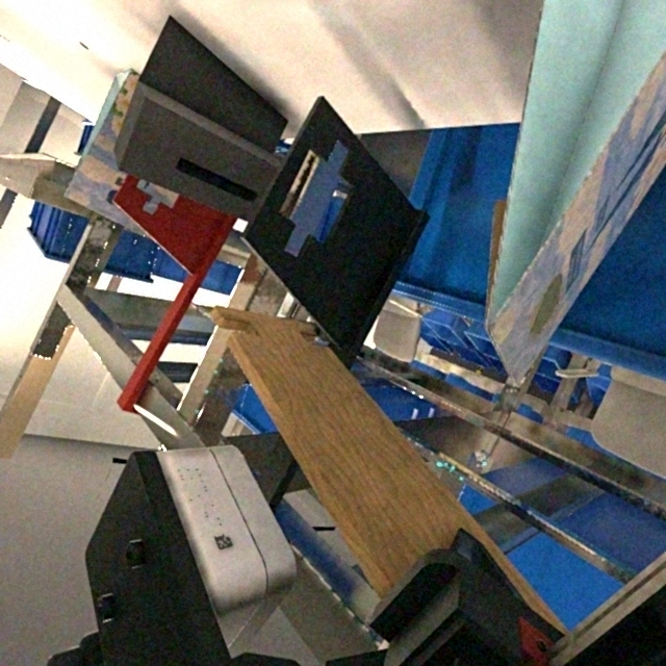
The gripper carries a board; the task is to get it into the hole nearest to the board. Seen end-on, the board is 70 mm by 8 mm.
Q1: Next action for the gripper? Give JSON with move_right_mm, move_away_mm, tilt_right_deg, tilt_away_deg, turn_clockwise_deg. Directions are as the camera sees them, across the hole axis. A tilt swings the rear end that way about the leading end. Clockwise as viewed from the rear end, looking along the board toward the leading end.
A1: {"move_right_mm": 18.6, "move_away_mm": -7.6, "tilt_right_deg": -7, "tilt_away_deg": 0, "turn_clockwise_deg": 0}

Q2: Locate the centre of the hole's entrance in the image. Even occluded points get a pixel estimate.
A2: (219, 181)

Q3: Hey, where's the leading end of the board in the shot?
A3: (263, 319)

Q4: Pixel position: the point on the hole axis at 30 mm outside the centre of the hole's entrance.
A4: (228, 197)

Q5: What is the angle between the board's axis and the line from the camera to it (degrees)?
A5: 44

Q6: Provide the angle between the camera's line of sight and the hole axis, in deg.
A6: 26

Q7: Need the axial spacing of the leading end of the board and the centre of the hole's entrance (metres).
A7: 0.166

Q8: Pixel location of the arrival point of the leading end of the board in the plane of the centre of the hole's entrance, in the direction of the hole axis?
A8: (203, 199)

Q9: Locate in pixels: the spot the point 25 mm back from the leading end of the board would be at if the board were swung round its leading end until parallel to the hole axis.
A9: (276, 346)

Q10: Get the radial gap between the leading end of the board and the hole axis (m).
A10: 0.020
